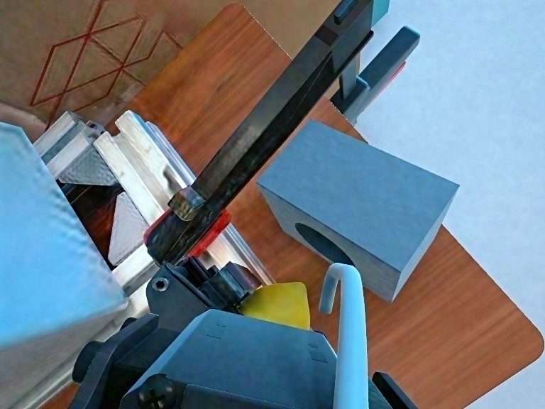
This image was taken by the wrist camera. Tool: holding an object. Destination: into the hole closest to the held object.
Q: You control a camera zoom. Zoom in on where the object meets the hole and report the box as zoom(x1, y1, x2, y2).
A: zoom(270, 200, 410, 340)
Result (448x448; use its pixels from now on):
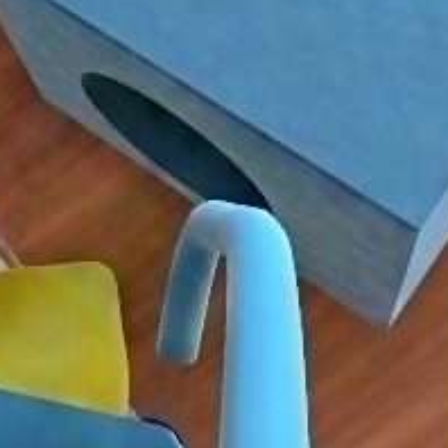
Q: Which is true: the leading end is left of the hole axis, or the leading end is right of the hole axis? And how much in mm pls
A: 3.0 mm right
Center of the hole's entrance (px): (173, 148)
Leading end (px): (107, 267)
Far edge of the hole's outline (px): (160, 167)
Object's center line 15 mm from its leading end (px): (51, 339)
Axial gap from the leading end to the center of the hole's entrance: 22.0 mm
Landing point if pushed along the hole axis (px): (183, 164)
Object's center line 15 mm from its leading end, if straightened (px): (52, 340)
